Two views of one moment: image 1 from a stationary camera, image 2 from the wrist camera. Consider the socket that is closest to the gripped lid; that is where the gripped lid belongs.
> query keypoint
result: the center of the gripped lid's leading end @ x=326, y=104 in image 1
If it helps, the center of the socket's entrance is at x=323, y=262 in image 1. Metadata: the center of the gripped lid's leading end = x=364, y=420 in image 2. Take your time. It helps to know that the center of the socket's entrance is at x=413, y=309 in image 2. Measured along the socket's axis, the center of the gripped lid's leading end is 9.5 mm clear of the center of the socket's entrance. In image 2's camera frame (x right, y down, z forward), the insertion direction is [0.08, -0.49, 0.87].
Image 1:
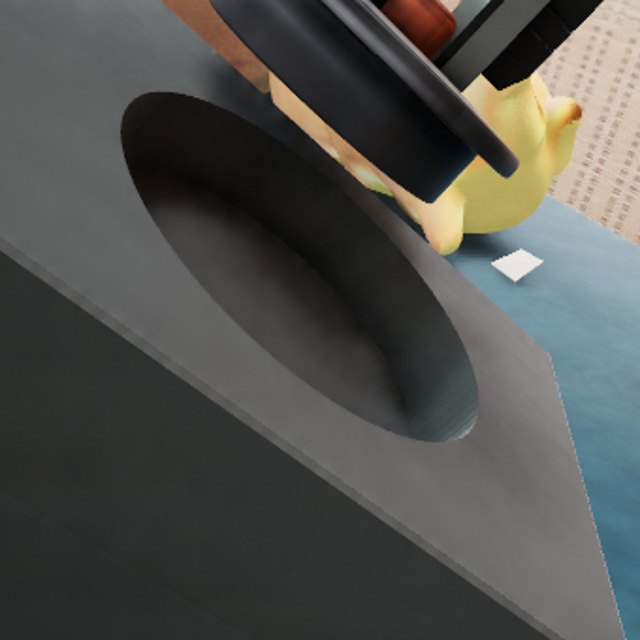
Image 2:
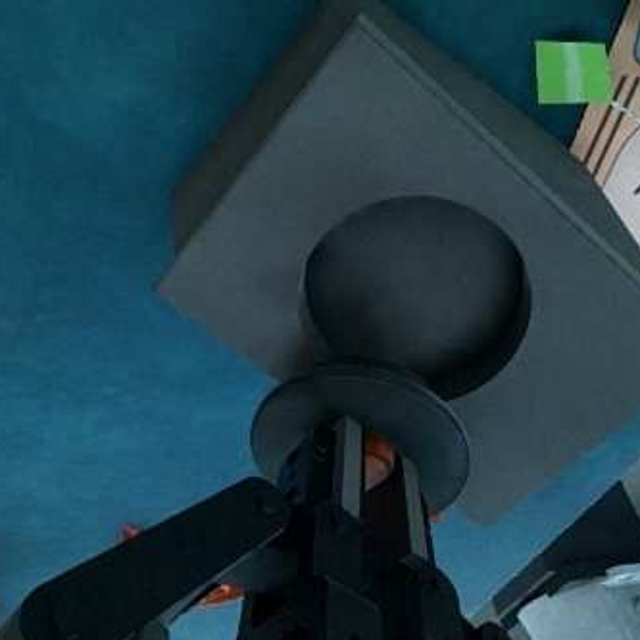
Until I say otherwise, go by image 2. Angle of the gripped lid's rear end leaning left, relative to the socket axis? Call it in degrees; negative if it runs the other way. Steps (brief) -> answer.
Leading end at x=364, y=420
10 mm back along its center line: x=359, y=444
If it were straight, that would be at x=363, y=441
The difference has a component of 3.1 px left
At about 3.51 px/mm, that's 3.1 / 3.51 = 0.9 mm
Its rear end leans asin(0.9 / 10) = 5° that way, so its leading end points right
=> 5

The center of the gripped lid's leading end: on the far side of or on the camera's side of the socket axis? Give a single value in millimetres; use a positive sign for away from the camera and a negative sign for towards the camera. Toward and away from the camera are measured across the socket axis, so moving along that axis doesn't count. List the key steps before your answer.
Image 2: leading end at x=364, y=420, socket at x=413, y=309
Image 1: leading end at x=326, y=104, socket at x=323, y=262
Let g be the gap along the axis, d the offset away from image 2's camera, and s the offset to the right in image 2
s ≈ -12.7 mm
In image 2 it looks 32.5 mm out along the axis: 0.44 g + 0.89 d + 0.07 s = 32.5
In image 1 it looks 19.6 mm out along the axis: 0.93 g + 0.22 d - 0.28 s = 19.6
Solving: g = 9.5 mm, d = 32.8 mm
=> 32.8

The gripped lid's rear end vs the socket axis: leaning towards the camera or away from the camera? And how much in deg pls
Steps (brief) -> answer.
If it were straight, the gripped lid would be seen about 36° from end-on
It's seen about 44° from end-on
Its rear end leans 44 - 36 = 8° away from the camera, so its leading end points towards the camera
=> Away, 8 deg

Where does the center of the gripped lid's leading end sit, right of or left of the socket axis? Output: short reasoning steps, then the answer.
Leading end at x=364, y=420, socket at x=413, y=309
Gap along the axis ≈ 9.5 mm
Pushed straight in, it lands at x=366, y=402
Its miss has a component of 43.0 px left
Scale that way ≈ 3.38 px/mm
Offset = 43.0 / 3.38 = 12.7 mm
=> Left

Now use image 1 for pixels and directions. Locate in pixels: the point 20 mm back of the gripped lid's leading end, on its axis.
x=405, y=14

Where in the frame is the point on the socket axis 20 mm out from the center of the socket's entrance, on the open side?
x=417, y=168

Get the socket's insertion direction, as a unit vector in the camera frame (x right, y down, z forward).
[-0.72, 0.62, 0.31]

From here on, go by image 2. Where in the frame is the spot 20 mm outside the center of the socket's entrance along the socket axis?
x=413, y=343

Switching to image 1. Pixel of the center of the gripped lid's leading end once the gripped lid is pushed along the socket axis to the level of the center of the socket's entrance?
x=290, y=143

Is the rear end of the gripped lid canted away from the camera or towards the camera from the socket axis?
Away

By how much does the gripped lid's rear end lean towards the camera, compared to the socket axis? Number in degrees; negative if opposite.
-9
